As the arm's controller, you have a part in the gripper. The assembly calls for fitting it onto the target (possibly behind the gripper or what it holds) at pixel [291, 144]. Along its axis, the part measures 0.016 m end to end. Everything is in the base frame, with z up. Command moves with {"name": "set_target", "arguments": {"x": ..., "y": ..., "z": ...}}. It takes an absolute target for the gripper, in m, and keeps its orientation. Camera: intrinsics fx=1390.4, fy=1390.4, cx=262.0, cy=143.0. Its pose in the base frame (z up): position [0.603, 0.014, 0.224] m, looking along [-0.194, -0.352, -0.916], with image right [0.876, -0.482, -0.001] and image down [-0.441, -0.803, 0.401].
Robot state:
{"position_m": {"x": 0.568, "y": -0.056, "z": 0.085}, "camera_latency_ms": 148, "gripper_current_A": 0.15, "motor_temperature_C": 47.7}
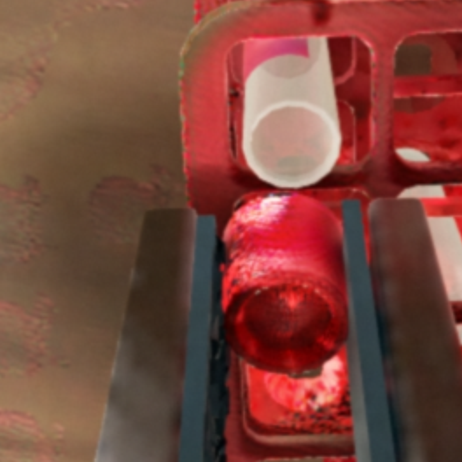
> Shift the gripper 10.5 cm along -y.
{"name": "set_target", "arguments": {"x": 0.568, "y": -0.161, "z": 0.085}}
